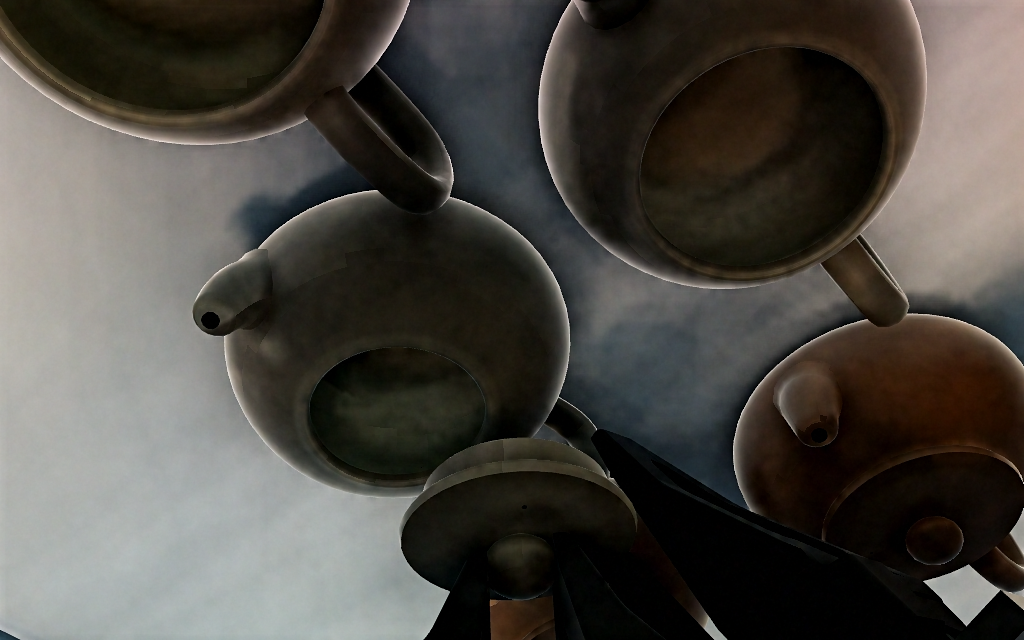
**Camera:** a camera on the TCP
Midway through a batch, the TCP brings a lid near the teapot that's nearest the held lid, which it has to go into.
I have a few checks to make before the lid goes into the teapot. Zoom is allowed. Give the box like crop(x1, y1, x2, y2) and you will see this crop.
crop(200, 20, 820, 640)
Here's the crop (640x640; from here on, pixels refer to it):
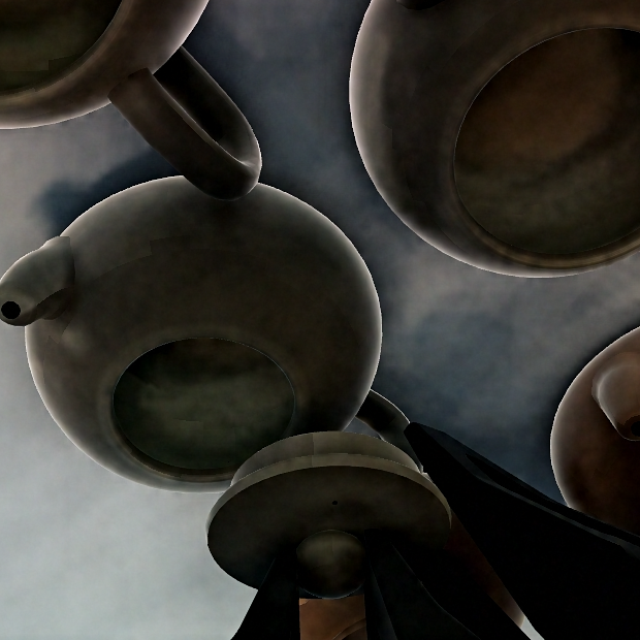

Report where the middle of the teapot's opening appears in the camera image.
(205, 411)

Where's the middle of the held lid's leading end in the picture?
(326, 489)

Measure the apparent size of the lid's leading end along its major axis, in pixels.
192 px

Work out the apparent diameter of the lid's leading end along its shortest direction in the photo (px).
111 px

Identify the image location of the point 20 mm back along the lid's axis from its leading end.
(332, 585)

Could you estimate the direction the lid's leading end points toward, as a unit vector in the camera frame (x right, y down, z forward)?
[-0.05, -0.70, 0.71]

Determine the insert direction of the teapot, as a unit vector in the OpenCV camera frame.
[-0.07, -0.60, 0.80]

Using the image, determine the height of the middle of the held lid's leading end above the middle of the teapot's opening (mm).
28.8 mm

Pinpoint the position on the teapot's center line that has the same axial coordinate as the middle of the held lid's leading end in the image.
(200, 515)

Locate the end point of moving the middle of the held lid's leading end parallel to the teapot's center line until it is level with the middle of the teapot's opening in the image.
(316, 387)

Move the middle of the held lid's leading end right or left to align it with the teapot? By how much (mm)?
left, 23.8 mm

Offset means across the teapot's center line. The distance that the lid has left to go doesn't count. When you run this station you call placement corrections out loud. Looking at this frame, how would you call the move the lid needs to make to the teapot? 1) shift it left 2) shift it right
1

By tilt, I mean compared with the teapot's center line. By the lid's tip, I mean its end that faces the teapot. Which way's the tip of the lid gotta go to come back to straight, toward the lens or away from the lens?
Away

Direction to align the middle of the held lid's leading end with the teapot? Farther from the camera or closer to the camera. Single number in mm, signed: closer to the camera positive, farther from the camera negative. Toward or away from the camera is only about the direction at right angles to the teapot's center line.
-6.0

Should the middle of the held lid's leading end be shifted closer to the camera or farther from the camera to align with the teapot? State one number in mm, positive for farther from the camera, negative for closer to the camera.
6.0
